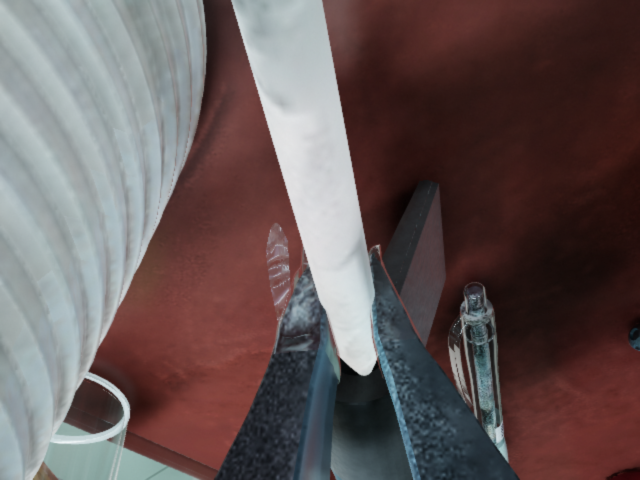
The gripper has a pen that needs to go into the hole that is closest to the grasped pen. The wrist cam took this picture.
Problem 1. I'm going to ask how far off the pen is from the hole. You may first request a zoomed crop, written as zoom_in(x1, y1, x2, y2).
zoom_in(240, 220, 490, 470)
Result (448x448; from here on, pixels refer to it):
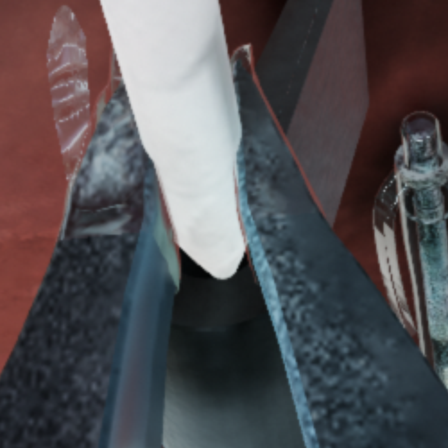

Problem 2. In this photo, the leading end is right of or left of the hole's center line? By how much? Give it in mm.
right, 0.5 mm

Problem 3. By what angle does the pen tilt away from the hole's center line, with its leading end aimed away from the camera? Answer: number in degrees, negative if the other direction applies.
8.6

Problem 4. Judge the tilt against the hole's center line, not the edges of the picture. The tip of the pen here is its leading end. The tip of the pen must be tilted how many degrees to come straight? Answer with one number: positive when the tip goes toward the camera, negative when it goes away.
+8.6°

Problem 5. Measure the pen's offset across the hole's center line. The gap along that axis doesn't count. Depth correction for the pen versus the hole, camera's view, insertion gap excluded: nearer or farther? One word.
farther

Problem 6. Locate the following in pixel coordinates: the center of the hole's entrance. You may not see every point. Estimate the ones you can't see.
(211, 234)

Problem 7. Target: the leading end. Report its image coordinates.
(222, 264)

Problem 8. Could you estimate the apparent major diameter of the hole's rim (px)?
107 px

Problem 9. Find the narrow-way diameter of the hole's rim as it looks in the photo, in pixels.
85 px

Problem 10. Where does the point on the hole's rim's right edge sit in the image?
(263, 223)

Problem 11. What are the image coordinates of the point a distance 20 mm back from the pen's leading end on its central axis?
(201, 176)

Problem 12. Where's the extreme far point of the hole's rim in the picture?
(202, 193)

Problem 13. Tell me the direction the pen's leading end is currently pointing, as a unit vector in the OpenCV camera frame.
[0.15, 0.59, 0.79]

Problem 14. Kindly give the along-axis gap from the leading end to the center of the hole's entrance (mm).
2.4 mm

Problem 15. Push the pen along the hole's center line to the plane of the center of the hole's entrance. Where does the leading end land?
(225, 277)
